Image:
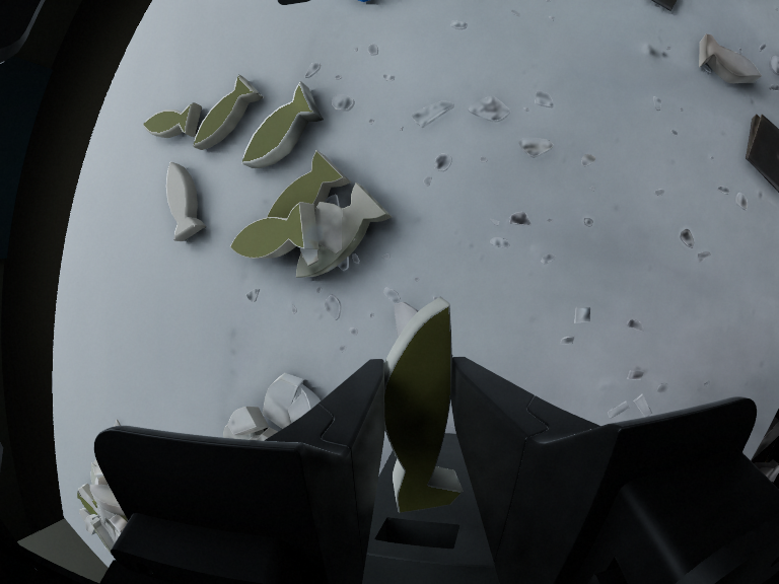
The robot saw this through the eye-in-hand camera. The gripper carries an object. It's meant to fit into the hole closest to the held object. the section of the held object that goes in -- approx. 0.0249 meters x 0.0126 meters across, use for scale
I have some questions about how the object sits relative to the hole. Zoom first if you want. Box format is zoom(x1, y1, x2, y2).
zoom(170, 144, 610, 584)
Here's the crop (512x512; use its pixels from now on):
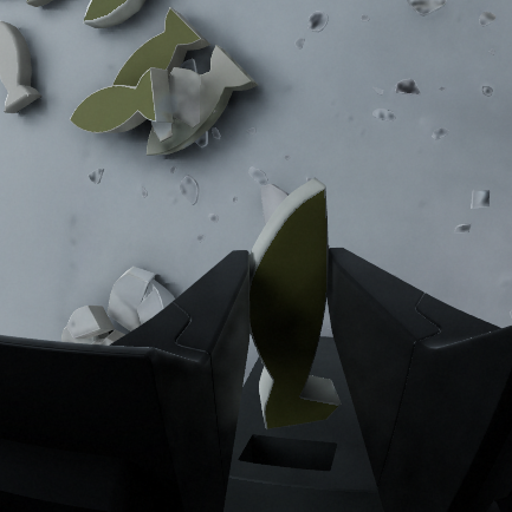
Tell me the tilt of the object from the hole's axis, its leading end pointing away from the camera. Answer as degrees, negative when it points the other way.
2.2
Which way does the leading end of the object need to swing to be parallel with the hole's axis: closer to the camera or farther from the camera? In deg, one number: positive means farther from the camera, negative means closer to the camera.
-2.2
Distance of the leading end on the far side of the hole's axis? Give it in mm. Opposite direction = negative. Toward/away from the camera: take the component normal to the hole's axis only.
-0.3
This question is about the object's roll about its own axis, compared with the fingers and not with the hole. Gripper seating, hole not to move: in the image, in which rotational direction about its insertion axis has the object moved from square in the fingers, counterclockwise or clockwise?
Counterclockwise
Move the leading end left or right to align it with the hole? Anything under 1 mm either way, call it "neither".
neither
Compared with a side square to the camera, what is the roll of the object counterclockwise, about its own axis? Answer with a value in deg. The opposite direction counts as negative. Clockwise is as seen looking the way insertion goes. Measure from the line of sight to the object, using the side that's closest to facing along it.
13.9
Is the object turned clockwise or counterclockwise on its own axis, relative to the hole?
Counterclockwise
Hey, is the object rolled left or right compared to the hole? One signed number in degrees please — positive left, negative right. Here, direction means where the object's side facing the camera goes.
-21.9
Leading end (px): (292, 413)
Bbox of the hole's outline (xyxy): [237, 433, 337, 471]
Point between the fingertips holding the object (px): (284, 269)
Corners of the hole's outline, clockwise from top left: (250, 433), (337, 442), (333, 471), (237, 460)
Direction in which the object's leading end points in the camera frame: [0.01, 1.00, 0.08]
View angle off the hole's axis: 51.8°
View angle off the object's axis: 54.6°
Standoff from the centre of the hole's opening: 14.1 mm
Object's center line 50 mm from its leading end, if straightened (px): (298, 233)
